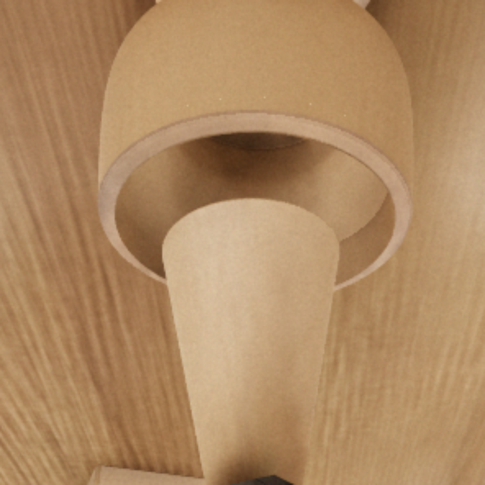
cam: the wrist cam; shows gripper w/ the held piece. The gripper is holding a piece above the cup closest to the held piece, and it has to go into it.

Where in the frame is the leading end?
[250, 252]

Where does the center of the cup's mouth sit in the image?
[255, 223]

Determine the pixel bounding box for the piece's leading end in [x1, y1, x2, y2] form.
[162, 196, 339, 300]

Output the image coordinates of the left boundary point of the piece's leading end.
[162, 252]

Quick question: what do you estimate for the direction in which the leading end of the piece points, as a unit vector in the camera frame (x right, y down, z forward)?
[-0.02, -0.92, 0.39]

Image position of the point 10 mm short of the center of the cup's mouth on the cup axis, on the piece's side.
[254, 279]

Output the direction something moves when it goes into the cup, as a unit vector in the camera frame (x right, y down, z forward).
[0.01, -0.93, 0.37]

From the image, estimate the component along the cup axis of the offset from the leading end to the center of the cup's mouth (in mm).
10.7 mm

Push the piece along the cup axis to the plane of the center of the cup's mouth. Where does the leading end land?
[252, 190]

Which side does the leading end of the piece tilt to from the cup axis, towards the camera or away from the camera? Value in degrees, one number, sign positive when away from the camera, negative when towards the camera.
1

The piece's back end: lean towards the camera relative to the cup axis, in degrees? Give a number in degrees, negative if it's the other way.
1

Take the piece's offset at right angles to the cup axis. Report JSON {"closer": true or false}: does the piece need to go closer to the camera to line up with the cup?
{"closer": false}

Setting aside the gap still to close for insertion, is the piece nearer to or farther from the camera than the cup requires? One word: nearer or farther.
nearer

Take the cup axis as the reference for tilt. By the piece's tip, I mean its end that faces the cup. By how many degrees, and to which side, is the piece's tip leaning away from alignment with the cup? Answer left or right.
2 degrees, left

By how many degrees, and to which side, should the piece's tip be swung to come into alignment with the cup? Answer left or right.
2 degrees, right

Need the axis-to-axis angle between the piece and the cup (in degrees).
2°
